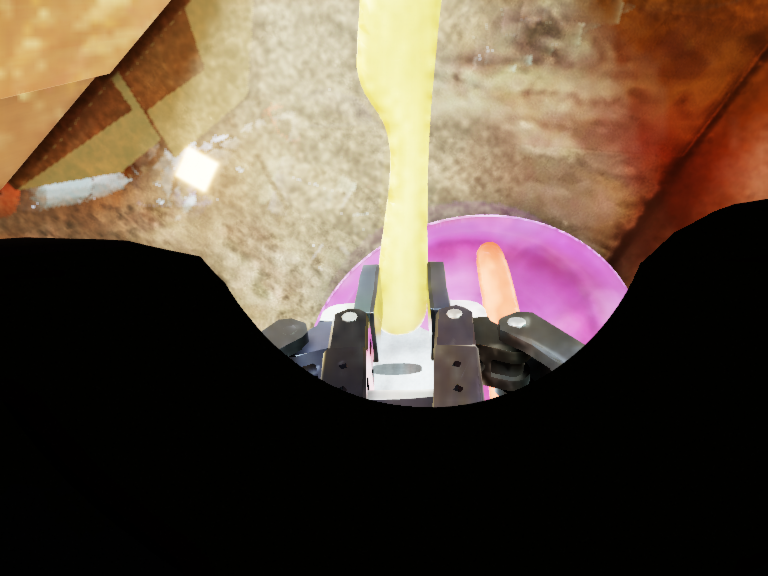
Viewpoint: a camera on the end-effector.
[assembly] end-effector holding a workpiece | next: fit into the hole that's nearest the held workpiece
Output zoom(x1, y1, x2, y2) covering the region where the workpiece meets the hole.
zoom(260, 200, 490, 430)
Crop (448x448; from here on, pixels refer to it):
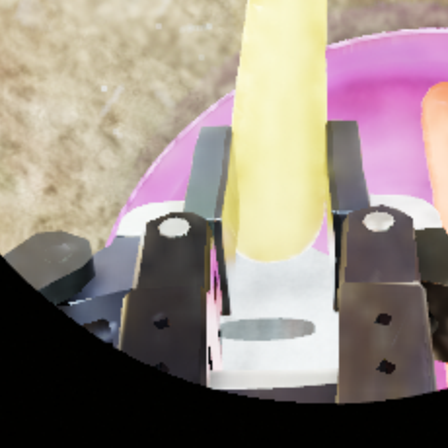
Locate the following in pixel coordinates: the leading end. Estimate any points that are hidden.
x=272, y=260
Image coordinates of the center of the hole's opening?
x=265, y=329
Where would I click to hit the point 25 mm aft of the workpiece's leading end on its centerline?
x=273, y=181
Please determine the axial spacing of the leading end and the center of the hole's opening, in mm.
13.2
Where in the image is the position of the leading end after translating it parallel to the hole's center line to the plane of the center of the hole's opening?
x=268, y=295
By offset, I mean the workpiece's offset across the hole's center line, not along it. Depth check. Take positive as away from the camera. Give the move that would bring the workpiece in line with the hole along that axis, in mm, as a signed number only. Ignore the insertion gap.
-10.0
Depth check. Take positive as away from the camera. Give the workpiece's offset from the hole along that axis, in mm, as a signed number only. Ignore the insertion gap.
+10.0
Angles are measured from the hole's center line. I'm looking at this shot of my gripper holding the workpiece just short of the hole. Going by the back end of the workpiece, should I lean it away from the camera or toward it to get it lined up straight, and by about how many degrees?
Toward the camera, 2°
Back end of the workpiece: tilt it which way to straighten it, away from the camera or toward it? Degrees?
Toward the camera, 2°
